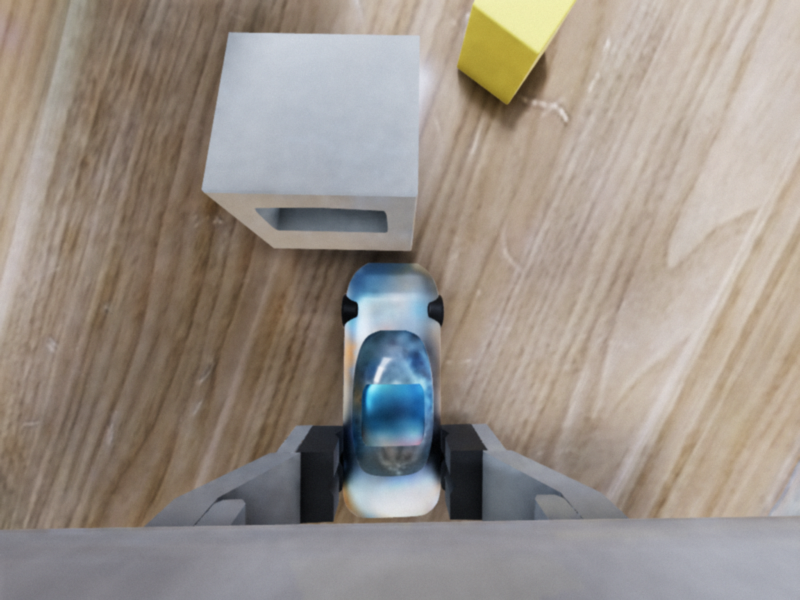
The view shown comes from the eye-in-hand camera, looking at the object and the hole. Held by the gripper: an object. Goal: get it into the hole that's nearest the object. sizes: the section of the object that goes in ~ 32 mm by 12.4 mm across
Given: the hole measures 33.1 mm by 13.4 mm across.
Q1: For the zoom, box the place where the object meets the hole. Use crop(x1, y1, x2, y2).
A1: crop(200, 50, 690, 540)
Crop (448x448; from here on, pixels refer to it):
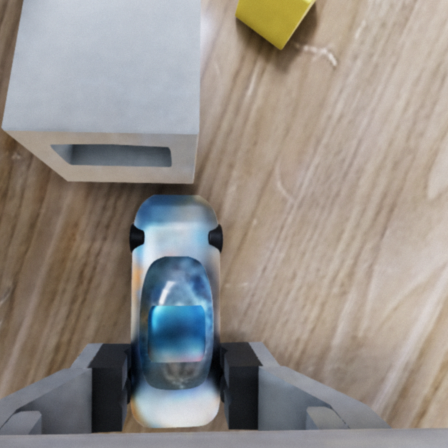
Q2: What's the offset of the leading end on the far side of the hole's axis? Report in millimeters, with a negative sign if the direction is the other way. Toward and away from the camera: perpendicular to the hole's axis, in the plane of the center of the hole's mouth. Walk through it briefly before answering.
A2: Leading end at [176, 195], hole at [115, 156]
Gap along the axis ≈ 5.8 mm
Pushed straight in, it lands at [176, 179]
Its miss has a component of 18.0 px farther from the camera
Scale that way ≈ 1.26 px/mm
Offset = 18.0 / 1.26 = 14.3 mm
So: 14.3
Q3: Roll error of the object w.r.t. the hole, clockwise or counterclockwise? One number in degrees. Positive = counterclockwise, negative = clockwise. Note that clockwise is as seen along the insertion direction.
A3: -3
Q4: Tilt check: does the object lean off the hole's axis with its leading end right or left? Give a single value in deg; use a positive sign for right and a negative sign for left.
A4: -2
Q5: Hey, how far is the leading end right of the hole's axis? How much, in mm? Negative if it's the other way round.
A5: 20.2
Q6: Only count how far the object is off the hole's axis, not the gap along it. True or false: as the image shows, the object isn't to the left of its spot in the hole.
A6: True
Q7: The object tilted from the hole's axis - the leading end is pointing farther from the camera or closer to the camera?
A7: closer
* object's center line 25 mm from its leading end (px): [176, 265]
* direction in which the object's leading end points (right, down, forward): [0.00, -1.00, 0.05]
